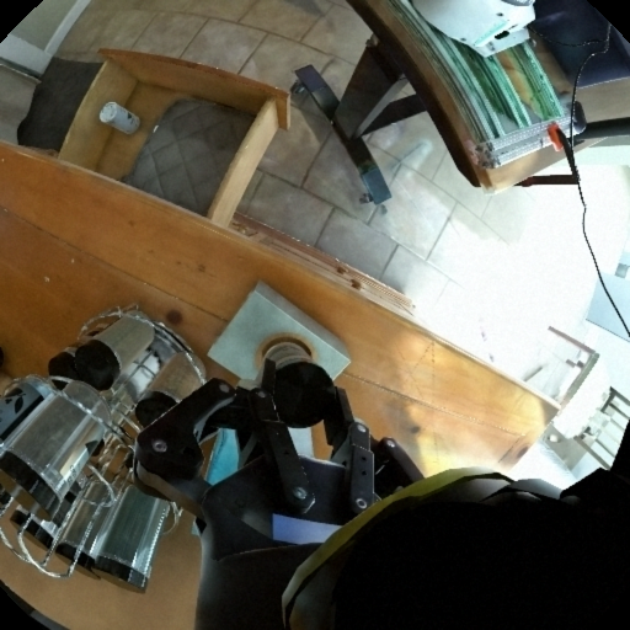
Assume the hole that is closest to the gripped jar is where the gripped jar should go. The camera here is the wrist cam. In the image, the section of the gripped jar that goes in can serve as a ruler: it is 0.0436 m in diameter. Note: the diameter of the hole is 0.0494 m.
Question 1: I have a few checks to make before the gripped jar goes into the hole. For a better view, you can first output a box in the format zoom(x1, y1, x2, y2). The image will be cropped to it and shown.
zoom(180, 290, 370, 480)
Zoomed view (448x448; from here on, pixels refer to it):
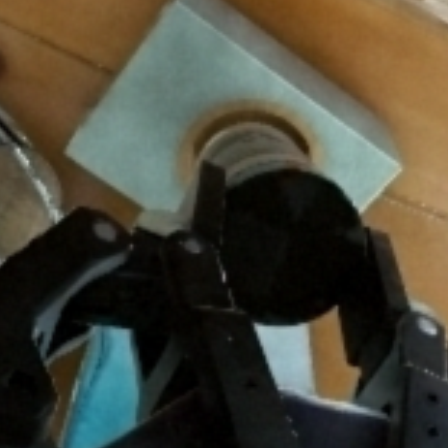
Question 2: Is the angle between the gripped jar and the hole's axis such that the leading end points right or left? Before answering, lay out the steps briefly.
Leading end at (249, 177)
50 mm back along its center line: (265, 211)
If it were straight, that would be at (247, 252)
The difference has a component of 17.1 px right
At about 3.13 px/mm, that's 17.1 / 3.13 = 5.5 mm
Its back end leans asin(5.5 / 50) = 6° that way, so its leading end points left
So: left
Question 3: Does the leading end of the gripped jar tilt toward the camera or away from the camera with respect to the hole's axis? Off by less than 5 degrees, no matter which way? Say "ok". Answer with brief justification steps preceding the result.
Leading end at (249, 177)
50 mm back along its center line: (265, 211)
If it were straight, that would be at (247, 252)
The difference has a component of 37.2 px toward the camera
At about 2.59 px/mm, that's 37.2 / 2.59 = 14.4 mm
Its back end leans asin(14.4 / 50) = 17° that way, so its leading end points away from the camera
So: away
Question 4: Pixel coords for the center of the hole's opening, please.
(250, 167)
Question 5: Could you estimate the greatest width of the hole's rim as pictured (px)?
124
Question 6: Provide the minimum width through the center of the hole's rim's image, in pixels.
109
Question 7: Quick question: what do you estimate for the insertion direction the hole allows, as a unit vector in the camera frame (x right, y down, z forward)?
[-0.08, -0.33, 0.94]
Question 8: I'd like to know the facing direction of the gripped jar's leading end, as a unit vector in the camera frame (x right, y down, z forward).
[-0.20, -0.05, 0.98]
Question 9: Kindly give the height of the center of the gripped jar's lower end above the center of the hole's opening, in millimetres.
7.1
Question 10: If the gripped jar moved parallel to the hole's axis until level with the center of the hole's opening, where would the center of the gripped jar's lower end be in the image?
(249, 168)
